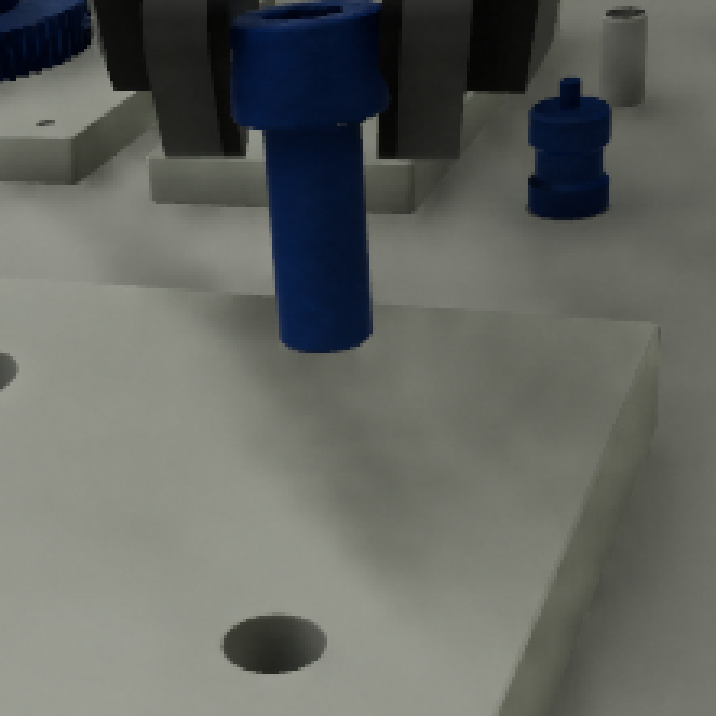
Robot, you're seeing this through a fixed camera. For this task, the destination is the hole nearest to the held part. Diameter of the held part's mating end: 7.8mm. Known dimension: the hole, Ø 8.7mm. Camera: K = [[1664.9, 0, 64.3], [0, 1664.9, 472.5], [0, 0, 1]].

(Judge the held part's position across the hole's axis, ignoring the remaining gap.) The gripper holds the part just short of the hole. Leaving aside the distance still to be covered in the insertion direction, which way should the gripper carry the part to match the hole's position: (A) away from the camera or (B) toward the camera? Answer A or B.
B
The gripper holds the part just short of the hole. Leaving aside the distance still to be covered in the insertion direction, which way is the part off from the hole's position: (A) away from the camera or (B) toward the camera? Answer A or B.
A
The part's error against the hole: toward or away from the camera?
Away
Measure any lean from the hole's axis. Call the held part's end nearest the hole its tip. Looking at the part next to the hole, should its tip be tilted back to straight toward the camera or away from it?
Its tip should be tilted back away from the camera.
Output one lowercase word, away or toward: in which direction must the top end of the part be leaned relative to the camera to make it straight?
toward
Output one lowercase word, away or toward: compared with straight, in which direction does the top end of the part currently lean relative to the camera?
away
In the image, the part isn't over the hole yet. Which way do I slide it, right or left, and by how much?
Left, 6 mm
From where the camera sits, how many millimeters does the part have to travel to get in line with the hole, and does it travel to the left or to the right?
6 mm, to the left
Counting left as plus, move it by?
6 mm
